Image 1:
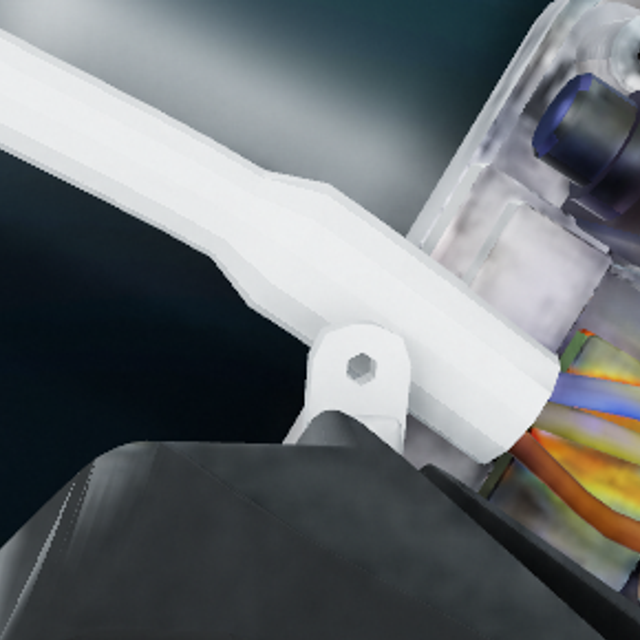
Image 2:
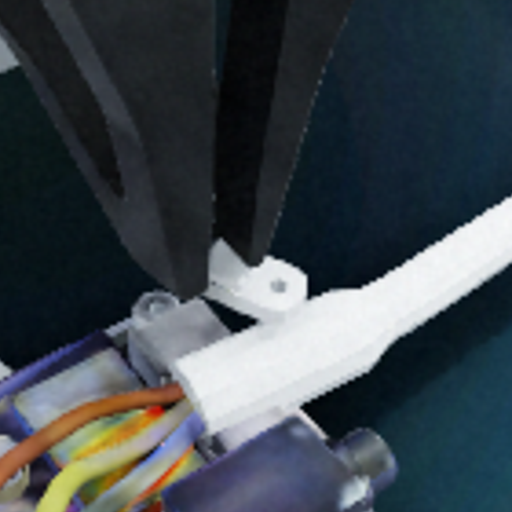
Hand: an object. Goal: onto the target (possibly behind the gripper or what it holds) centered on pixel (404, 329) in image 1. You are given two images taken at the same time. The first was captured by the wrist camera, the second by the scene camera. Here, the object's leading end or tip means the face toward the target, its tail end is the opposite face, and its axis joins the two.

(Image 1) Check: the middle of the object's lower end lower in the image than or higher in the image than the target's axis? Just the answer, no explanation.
lower

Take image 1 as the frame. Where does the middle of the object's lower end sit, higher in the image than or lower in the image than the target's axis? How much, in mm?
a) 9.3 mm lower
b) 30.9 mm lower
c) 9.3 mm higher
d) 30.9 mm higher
a
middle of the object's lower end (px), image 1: (348, 447)
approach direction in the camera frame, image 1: [-0.12, -0.24, 0.96]
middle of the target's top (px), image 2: (281, 336)
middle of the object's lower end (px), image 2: (230, 280)
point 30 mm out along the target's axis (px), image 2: (293, 164)
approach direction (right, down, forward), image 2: [-0.03, 0.77, 0.64]
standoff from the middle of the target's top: 1.6 mm
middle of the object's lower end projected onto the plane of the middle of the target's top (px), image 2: (229, 288)
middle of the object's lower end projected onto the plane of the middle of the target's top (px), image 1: (346, 442)
